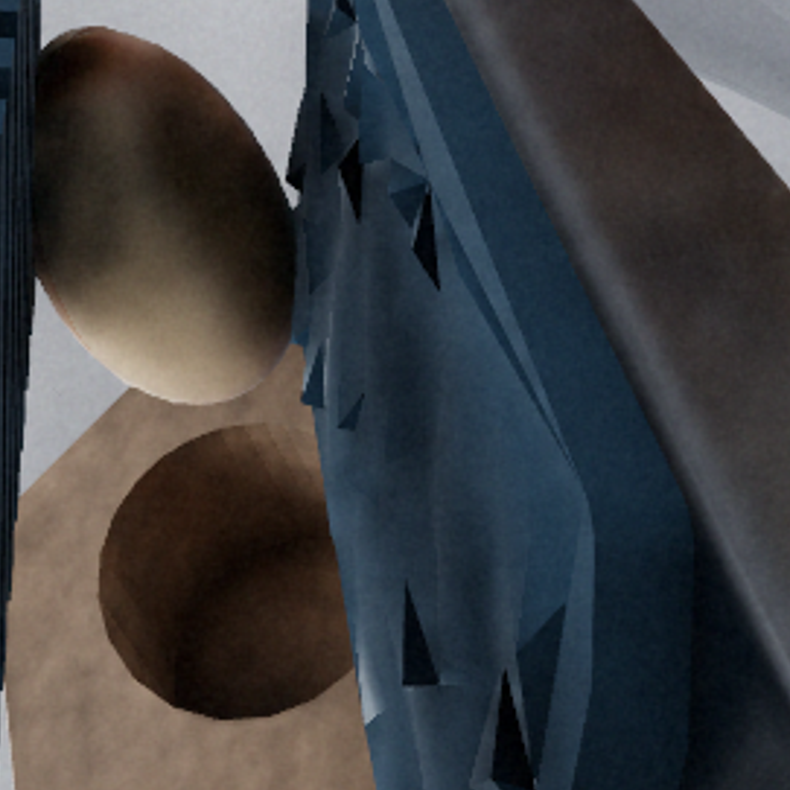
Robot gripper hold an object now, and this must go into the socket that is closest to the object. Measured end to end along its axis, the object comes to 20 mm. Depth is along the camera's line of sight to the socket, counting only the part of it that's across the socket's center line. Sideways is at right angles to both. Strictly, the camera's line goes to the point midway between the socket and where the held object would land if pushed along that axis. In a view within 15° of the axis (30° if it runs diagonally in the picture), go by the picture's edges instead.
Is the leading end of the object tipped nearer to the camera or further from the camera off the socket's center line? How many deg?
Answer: 7° nearer
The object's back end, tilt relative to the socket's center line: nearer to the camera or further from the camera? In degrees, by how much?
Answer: 7° further
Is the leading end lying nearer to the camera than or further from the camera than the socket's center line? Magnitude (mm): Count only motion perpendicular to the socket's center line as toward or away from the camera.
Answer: 2 mm nearer
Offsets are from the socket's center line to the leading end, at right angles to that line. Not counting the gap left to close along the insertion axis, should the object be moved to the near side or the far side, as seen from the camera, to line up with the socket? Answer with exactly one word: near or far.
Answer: far
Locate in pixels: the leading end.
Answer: (224, 372)
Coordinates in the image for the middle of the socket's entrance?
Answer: (240, 562)
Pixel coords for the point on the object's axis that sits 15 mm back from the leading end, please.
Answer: (115, 134)
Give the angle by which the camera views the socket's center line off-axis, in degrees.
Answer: 36
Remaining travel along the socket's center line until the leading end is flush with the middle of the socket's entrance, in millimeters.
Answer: 16 mm
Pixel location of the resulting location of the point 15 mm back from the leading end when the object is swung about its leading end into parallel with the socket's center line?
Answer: (111, 166)
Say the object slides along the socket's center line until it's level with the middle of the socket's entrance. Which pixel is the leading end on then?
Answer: (323, 554)
